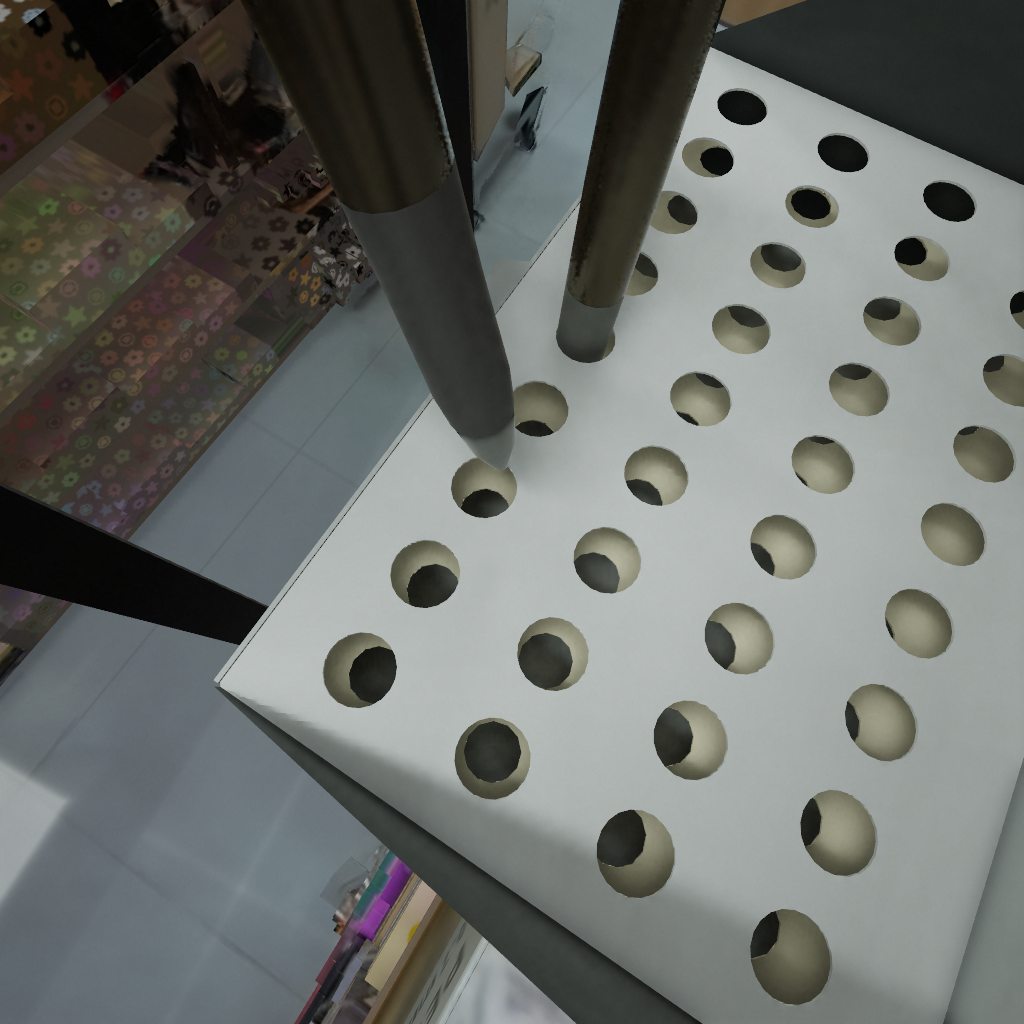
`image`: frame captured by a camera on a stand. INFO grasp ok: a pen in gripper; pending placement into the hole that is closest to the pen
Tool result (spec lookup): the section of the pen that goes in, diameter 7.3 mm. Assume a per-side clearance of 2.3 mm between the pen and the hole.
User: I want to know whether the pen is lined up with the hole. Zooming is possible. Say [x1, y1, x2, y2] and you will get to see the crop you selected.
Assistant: [380, 320, 630, 570]
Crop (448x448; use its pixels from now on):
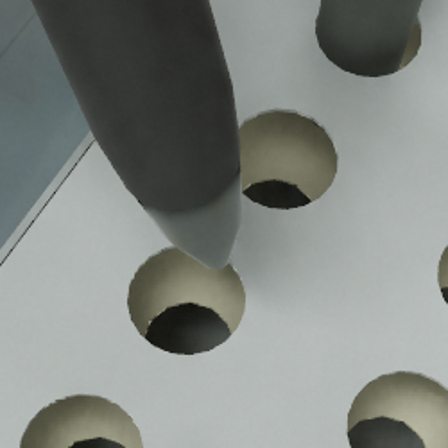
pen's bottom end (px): [217, 258]
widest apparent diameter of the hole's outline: 119 px
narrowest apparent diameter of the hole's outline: 110 px
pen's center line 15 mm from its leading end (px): [180, 159]
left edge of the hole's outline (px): [126, 298]
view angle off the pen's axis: 33.0 degrees
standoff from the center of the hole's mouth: 11.7 mm
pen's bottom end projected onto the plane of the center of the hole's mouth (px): [215, 304]
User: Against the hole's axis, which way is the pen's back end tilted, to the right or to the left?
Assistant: left
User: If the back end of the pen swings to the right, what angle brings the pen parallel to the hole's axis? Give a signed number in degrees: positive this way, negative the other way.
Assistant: 11.7
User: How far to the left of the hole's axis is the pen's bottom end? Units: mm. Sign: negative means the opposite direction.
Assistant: -2.9
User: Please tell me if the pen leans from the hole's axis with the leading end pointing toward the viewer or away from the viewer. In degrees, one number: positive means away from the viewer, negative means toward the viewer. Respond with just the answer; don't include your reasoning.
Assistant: -8.5
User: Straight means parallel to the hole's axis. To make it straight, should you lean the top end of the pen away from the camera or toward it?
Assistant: toward
